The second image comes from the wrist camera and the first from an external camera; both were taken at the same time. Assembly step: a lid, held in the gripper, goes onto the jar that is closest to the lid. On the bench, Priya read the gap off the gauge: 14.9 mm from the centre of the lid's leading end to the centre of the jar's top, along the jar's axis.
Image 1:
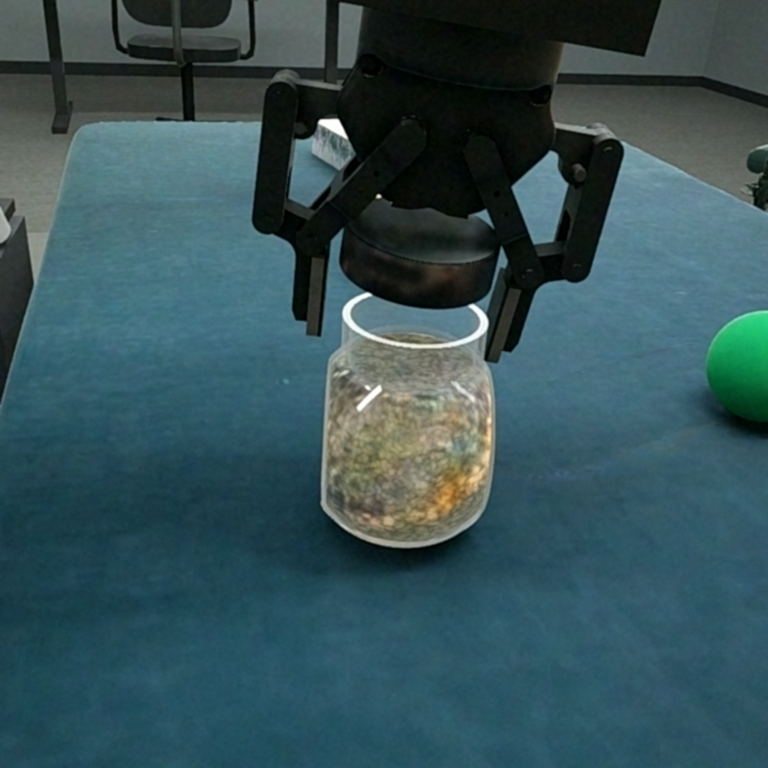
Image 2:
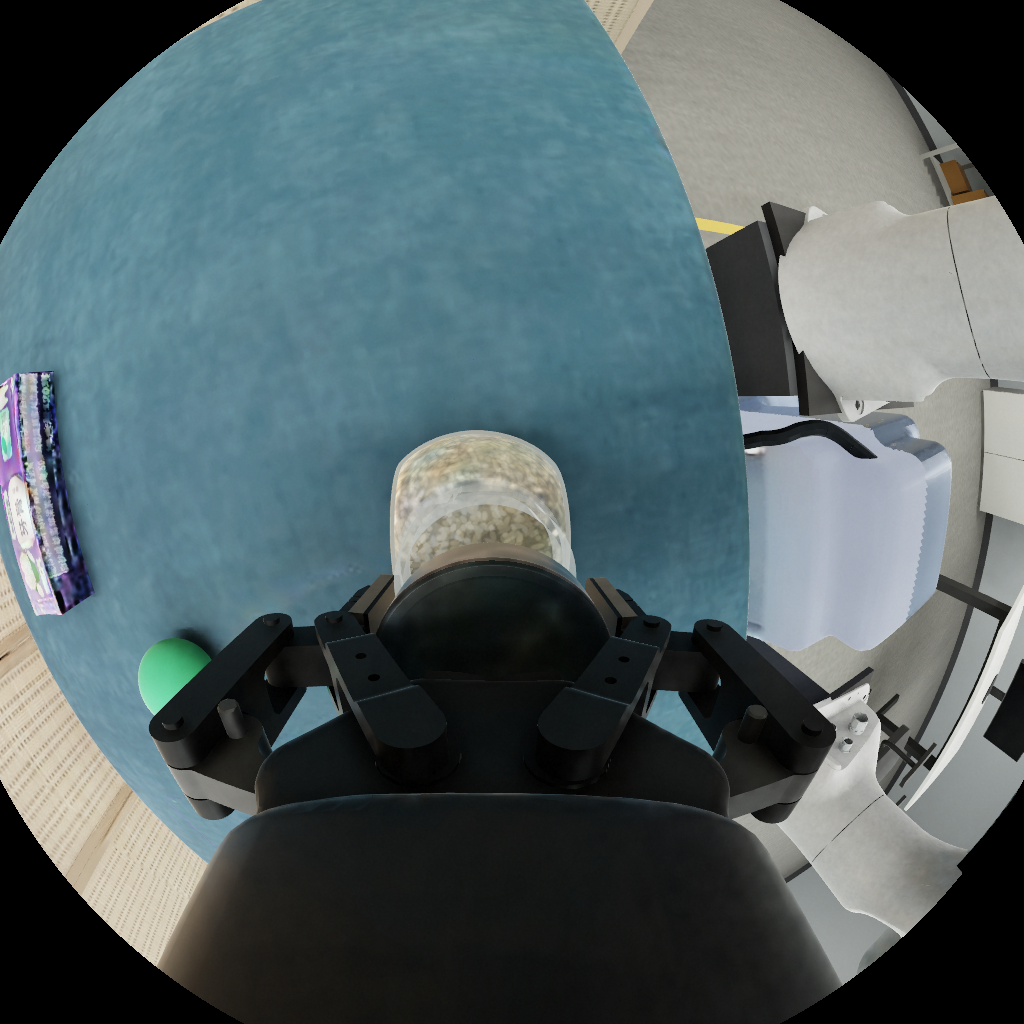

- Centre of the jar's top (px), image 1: (415, 316)
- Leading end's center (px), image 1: (415, 270)
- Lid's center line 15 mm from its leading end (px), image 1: (421, 238)
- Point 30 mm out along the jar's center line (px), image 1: (421, 247)
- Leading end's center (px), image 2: (492, 646)
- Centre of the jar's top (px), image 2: (486, 586)
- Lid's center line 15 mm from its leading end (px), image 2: (493, 670)
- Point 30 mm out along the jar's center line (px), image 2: (496, 632)
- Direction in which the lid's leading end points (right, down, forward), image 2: [-0.05, -0.12, 0.99]
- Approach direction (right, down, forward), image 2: [-0.14, -0.23, 0.96]
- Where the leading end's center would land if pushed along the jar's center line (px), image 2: (488, 622)
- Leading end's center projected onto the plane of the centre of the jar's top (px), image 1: (412, 303)
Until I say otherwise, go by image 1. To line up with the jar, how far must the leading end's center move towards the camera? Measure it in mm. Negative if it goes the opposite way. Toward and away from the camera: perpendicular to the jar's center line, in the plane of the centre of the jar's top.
13.7
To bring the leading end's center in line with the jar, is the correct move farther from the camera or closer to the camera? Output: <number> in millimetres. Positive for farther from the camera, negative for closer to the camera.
-13.7
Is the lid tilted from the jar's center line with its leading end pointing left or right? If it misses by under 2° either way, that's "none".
Left
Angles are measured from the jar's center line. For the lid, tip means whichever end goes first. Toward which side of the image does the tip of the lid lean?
Left
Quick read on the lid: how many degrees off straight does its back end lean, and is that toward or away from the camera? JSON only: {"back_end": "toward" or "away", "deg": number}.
{"back_end": "toward", "deg": 6}
